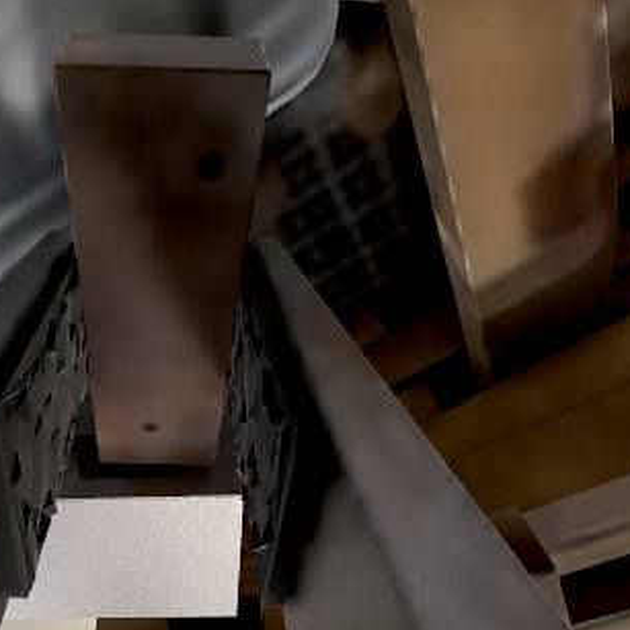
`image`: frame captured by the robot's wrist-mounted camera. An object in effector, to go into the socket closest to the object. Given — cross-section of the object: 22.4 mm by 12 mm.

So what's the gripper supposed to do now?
Swing the object's back end 3° to the left and 10° away from the viewer, pivoting on its leading end. Shift the object 8 mm to the left. Then guide it straight in.

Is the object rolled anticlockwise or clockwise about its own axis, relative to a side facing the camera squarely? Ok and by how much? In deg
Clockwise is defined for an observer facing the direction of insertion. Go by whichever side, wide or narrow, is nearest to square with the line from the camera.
1° clockwise
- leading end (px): [158, 441]
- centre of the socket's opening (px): [122, 455]
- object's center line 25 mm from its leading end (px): [159, 346]
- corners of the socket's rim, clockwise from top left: [69, 435], [180, 432], [180, 477], [59, 480]
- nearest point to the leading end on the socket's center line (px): [121, 444]
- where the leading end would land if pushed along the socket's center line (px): [159, 451]
